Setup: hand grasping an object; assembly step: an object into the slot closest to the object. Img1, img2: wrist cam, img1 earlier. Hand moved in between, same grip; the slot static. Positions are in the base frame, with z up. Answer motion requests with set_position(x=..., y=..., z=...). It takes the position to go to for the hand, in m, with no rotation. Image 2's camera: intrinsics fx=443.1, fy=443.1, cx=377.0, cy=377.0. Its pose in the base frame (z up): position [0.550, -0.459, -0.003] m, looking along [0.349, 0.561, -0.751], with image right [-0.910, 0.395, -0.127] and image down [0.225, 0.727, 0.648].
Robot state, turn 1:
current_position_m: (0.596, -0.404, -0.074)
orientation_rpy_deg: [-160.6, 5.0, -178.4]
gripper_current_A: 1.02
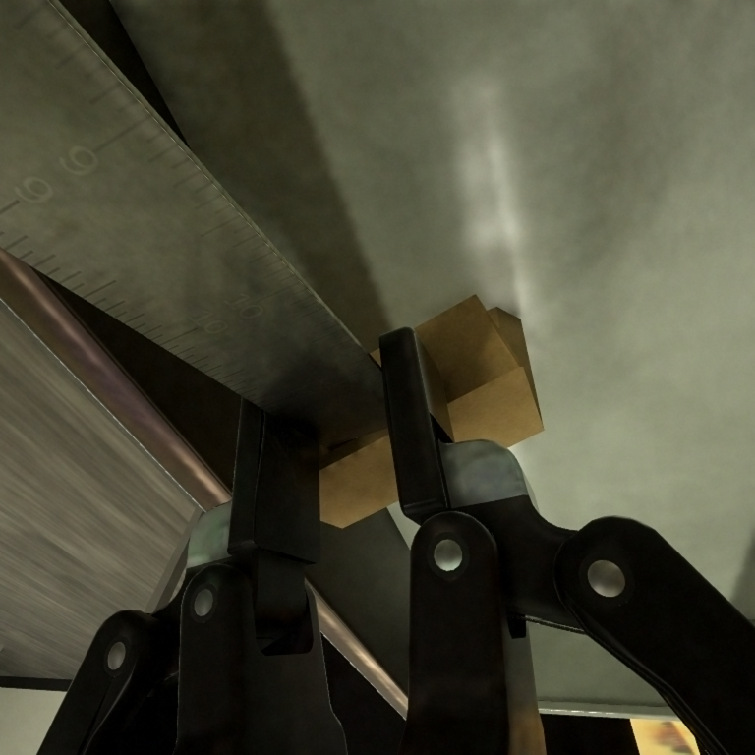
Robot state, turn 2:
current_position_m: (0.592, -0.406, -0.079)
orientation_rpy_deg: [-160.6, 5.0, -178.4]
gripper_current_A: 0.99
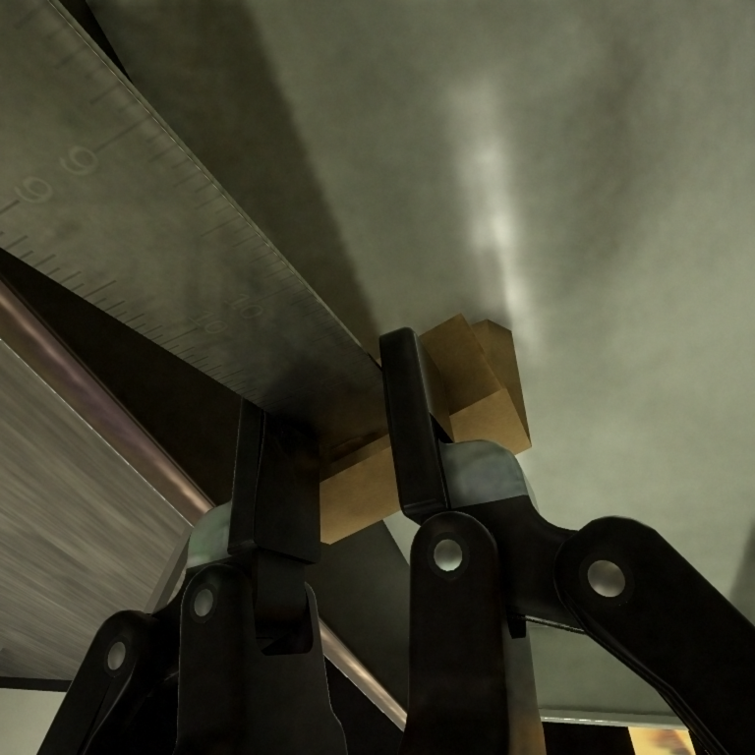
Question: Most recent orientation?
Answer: [-160.6, 5.0, -178.4]
